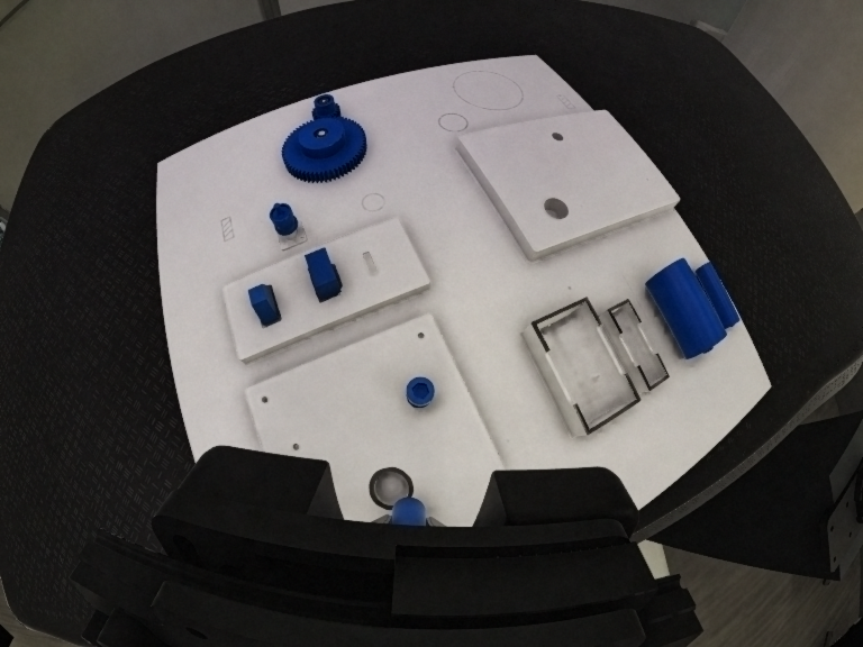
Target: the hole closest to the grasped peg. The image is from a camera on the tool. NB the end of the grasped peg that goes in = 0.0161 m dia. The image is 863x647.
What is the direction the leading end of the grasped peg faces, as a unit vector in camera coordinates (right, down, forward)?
[-0.04, 0.12, 0.99]
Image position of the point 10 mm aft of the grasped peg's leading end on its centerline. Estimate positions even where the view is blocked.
(408, 519)
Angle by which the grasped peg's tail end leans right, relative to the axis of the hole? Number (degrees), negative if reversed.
-1
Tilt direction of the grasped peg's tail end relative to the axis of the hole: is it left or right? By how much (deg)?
Left, 1 degree
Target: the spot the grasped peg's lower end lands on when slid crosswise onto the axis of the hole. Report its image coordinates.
(390, 489)
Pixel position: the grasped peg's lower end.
(409, 512)
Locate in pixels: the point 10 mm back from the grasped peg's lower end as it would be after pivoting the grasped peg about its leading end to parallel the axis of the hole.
(408, 515)
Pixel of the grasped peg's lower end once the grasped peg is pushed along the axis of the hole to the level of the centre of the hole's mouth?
(409, 510)
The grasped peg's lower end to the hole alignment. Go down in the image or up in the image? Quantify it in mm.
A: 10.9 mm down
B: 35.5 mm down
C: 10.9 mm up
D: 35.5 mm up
C
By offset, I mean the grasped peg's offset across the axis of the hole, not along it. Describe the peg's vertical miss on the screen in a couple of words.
Too far down
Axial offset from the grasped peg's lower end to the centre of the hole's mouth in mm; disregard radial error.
Hard to tell from nearly end-on: about 0 to 15 mm. A look from the side would help.
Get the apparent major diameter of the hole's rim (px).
35 px
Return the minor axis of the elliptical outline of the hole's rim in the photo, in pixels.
33 px
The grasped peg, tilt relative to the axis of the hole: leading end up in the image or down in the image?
Up
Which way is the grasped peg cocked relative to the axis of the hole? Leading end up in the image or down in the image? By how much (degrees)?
Up, 12 degrees
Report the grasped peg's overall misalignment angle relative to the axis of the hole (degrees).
12 degrees
